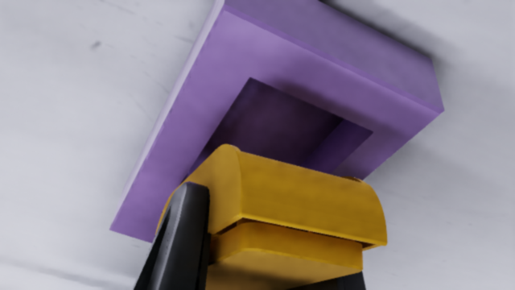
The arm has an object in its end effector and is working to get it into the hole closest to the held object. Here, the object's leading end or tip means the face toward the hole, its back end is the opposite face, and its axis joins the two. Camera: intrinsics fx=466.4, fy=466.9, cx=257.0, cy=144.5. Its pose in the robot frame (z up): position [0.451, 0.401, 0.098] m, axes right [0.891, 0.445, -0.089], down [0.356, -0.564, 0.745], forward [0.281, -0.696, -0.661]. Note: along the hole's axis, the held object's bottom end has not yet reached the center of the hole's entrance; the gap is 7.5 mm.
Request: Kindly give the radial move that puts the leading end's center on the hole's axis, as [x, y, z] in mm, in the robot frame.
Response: [2.7, -6.5, 0.0]
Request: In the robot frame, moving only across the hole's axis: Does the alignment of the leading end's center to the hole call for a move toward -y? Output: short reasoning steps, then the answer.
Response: Move to the right ≈ 0.1 mm, along [0.93, 0.37, 0.00]
Move further from the camera ≈ 7.0 mm, along [0.37, -0.93, 0.00]
y: 0.1 × 0.37 + 7.0 × -0.93 = -6.5 mm
Final answer: yes
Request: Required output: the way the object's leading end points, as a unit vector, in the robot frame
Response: [-0.14, 0.23, -0.96]
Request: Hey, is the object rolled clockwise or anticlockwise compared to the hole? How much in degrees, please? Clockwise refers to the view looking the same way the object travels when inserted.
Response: clockwise, 1°
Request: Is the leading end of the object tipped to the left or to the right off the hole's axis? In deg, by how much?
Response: left, 3°
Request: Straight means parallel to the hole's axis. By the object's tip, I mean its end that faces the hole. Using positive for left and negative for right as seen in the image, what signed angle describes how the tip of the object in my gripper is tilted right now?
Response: 3°
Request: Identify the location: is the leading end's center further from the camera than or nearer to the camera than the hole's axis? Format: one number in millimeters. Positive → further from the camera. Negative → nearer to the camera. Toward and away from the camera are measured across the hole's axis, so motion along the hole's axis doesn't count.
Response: -7.0
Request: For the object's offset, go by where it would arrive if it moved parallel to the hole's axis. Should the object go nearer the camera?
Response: No
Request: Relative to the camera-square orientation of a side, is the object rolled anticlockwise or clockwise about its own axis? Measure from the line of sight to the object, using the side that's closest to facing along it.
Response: clockwise
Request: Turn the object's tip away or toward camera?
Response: away
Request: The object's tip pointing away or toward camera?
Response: toward
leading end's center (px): x=251, y=184
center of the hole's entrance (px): x=253, y=178
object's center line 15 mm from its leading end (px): x=247, y=242
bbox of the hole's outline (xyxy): [161, 76, 374, 244]
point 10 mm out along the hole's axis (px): x=249, y=208
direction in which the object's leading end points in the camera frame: [0.06, -0.90, 0.43]
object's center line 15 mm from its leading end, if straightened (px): x=245, y=235
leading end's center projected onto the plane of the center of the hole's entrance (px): x=254, y=162
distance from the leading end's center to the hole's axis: 7.0 mm
